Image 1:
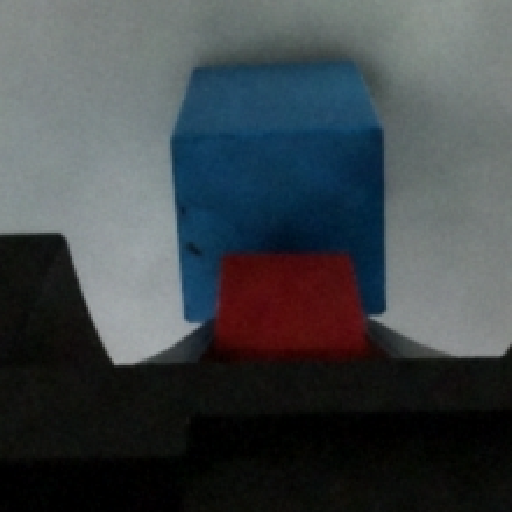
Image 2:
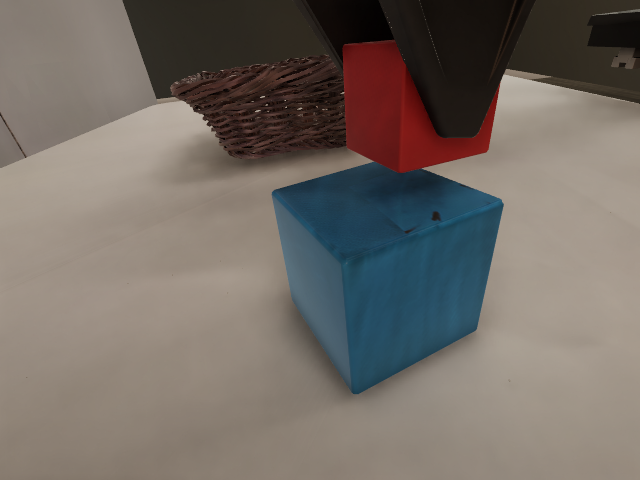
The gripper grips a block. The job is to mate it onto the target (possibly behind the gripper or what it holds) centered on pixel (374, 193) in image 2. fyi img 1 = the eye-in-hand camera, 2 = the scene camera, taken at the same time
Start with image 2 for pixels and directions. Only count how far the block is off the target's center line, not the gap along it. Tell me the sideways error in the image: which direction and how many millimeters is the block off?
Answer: Right, 10.9 mm

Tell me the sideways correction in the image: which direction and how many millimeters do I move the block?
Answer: Left, 10.9 mm

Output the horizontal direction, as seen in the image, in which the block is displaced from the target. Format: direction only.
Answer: right

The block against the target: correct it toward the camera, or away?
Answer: toward the camera

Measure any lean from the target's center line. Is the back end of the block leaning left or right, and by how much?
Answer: Right, 2°

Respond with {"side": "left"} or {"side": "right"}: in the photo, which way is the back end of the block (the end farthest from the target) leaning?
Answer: {"side": "right"}
